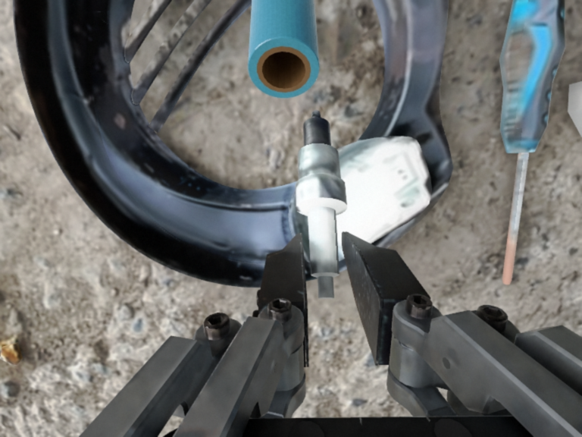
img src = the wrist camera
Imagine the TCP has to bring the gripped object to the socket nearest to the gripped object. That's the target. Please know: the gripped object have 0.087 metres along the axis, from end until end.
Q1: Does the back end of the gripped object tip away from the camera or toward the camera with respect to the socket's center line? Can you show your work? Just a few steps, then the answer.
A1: If it were straight, the gripped object would be seen about 47° from end-on
It's seen about 50° from end-on
Its back end leans 50 - 47 = 3° away from the camera, so its leading end points toward the camera
=> away

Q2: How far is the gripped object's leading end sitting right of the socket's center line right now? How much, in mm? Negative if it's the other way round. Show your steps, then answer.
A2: Leading end at x=315, y=112, socket at x=283, y=71
Gap along the axis ≈ 30.0 mm
Pushed straight in, it lands at x=313, y=68
Its miss has a component of 29.3 px right
Scale that way ≈ 1.92 px/mm
Offset = 29.3 / 1.92 = 15.3 mm
=> 15.3

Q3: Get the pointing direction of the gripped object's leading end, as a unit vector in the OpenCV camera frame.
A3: [-0.02, -0.93, 0.36]

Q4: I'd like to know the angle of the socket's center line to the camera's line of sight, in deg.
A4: 40°
